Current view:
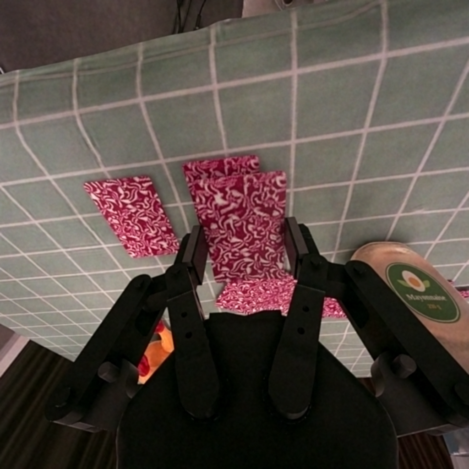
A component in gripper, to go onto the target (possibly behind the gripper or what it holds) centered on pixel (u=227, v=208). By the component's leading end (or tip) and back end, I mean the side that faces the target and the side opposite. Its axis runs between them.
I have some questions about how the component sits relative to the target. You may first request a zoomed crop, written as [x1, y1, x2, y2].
[170, 100, 370, 300]
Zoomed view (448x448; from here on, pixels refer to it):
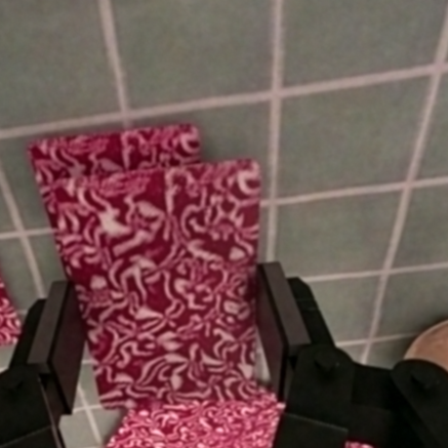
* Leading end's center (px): (166, 300)
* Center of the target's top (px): (129, 242)
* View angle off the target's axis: 33°
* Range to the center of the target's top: 17.5 cm
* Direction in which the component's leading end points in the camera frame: [0.01, -0.54, 0.84]
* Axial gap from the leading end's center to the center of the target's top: 36 mm
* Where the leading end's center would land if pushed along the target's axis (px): (164, 238)
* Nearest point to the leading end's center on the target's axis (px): (124, 304)
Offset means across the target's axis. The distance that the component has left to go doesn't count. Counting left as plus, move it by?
13 mm
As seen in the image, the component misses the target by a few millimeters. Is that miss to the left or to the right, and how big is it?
To the right, 13 mm
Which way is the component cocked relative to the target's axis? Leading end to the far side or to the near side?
Far side
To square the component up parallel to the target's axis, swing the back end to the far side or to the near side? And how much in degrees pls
8° to the far side
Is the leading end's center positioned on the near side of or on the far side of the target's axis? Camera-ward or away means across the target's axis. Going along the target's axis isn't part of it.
Near side
